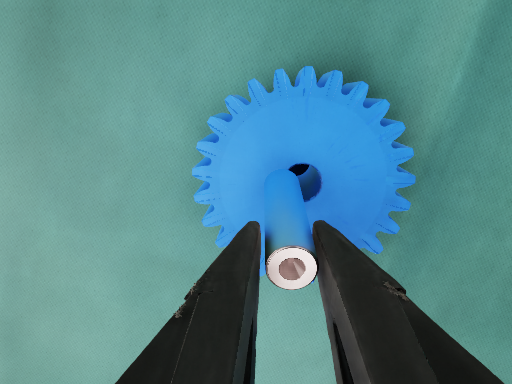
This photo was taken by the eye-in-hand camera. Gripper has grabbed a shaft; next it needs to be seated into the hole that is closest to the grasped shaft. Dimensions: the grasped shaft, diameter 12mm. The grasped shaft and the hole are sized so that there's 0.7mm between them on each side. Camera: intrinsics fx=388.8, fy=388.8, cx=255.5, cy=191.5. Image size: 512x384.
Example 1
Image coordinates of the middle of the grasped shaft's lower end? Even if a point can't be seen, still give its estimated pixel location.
(281, 185)
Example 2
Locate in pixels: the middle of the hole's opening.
(302, 182)
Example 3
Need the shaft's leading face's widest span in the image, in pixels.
35
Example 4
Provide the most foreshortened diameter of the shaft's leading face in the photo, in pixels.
32
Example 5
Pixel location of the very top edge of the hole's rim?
(302, 164)
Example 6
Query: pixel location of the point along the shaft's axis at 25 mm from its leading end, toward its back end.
(285, 218)
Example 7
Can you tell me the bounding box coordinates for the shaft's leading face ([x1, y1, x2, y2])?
[263, 168, 299, 201]
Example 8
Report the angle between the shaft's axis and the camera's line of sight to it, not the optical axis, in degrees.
22
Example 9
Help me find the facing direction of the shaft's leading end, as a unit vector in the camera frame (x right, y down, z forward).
[0.01, -0.39, 0.92]
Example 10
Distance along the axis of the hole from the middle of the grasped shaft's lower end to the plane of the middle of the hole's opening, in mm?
Unclear from nearly end-on: about 0 to 14 mm. A look from the side would settle it.
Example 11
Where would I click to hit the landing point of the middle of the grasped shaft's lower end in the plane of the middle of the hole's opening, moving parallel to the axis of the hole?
(281, 179)
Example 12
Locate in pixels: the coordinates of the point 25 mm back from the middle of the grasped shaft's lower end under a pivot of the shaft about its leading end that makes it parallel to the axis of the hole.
(283, 205)
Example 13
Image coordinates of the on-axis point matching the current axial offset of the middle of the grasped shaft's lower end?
(304, 188)
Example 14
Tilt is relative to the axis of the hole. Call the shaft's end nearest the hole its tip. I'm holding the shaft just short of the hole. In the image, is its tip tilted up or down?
Up
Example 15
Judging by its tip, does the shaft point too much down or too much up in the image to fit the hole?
up
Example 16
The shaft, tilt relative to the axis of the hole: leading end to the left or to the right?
left
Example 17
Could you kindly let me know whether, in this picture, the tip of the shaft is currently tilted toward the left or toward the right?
The tip is tilted toward the left.
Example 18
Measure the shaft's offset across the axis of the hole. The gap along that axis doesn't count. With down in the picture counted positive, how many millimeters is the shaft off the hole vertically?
-1 mm
